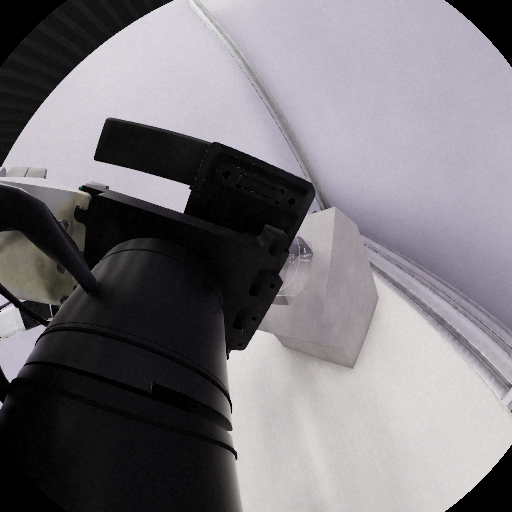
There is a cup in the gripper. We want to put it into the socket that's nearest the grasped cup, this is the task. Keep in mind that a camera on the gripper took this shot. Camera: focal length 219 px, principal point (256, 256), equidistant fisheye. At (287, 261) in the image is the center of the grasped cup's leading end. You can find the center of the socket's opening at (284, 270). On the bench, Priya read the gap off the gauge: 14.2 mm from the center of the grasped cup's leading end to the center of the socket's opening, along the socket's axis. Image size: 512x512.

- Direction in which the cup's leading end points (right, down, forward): [0.84, 0.19, 0.50]
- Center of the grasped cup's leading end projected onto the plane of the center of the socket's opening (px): (298, 266)
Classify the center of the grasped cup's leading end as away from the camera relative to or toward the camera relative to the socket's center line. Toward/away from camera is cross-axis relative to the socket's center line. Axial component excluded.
Toward
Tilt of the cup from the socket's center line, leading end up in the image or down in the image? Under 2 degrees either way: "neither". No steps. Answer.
Up
